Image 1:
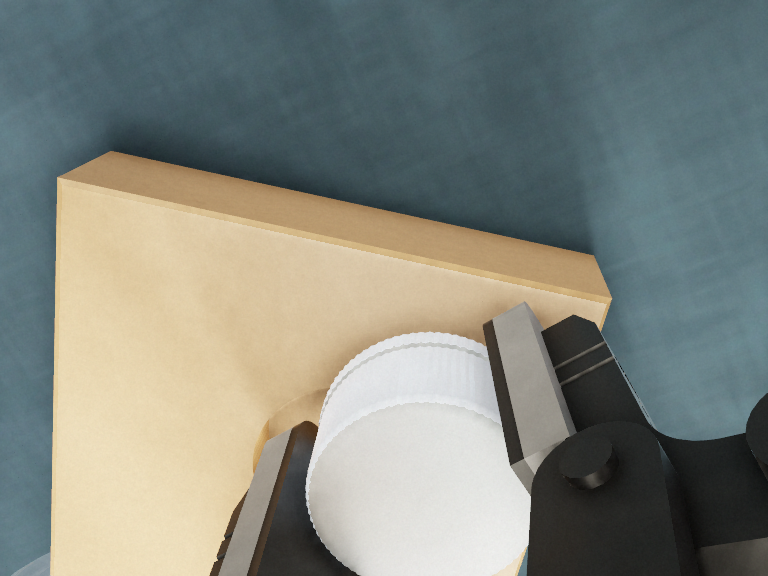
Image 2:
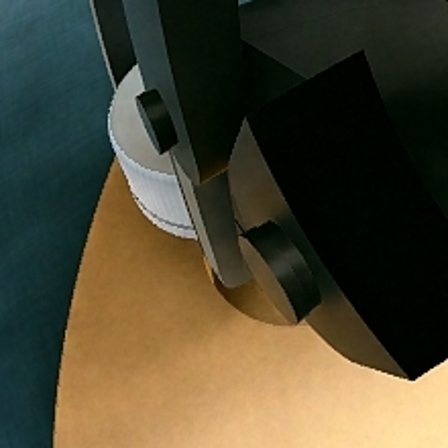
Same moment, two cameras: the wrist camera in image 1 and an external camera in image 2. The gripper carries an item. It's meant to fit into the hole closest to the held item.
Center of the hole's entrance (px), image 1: (352, 476)
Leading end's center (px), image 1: (427, 426)
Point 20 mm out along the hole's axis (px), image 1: (332, 561)
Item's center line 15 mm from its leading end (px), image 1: (429, 490)
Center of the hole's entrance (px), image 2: (293, 233)
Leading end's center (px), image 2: (216, 159)
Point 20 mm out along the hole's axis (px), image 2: (297, 177)
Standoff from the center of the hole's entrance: 0.0058 m
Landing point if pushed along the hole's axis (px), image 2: (219, 176)
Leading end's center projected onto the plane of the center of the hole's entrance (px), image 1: (429, 406)
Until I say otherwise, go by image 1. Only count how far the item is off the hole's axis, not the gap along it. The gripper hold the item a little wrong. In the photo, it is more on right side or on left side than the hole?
Right side
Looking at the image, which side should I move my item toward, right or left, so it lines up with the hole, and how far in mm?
Left, 10.4 mm
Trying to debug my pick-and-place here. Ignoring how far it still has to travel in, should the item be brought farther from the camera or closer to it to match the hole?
Farther
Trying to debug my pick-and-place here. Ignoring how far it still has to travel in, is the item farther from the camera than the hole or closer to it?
Closer
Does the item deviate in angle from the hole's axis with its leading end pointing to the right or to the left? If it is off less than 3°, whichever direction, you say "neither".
Left
